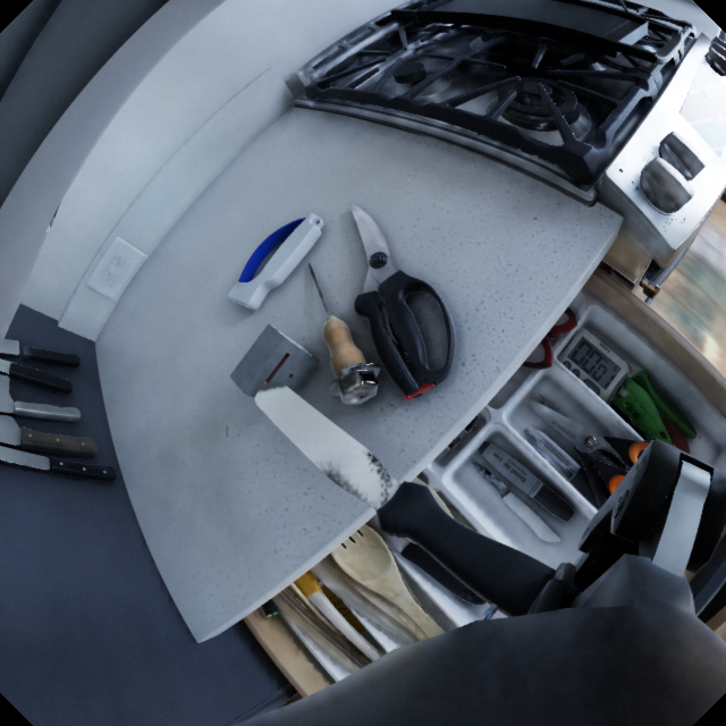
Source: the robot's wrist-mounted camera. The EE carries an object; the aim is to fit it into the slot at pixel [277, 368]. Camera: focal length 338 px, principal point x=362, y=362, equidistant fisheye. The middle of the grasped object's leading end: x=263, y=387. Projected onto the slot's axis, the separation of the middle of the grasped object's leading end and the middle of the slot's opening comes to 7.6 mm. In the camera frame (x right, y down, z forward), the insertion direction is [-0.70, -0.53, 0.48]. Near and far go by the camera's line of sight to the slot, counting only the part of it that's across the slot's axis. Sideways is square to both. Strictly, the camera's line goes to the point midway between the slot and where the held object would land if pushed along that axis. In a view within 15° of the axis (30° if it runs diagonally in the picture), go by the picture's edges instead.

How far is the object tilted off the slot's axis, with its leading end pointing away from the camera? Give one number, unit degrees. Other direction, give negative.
13
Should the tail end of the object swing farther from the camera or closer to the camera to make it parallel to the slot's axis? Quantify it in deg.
Farther, 13°
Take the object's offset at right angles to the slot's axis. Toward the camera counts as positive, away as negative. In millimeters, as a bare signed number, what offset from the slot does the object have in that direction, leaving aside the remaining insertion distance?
3.9
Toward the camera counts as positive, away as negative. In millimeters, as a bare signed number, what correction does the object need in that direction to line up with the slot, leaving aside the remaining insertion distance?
-3.9
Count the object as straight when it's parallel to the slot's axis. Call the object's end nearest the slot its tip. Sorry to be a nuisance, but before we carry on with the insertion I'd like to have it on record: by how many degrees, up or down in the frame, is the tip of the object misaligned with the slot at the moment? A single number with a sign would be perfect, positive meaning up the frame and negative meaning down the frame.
-4°
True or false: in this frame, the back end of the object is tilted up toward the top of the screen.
True
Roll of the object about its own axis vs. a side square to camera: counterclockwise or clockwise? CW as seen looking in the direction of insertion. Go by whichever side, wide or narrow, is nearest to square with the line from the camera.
Clockwise
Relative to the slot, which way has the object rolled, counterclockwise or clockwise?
Clockwise
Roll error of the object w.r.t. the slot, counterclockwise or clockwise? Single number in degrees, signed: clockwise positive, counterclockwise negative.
26
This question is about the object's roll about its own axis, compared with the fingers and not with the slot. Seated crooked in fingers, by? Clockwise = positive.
+28°
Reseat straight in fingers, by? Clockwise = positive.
-28°
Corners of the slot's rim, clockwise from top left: x=286, y=352, x=290, y=354, x=267, y=384, x=264, y=382
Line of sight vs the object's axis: 38°
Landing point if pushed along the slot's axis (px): x=258, y=382
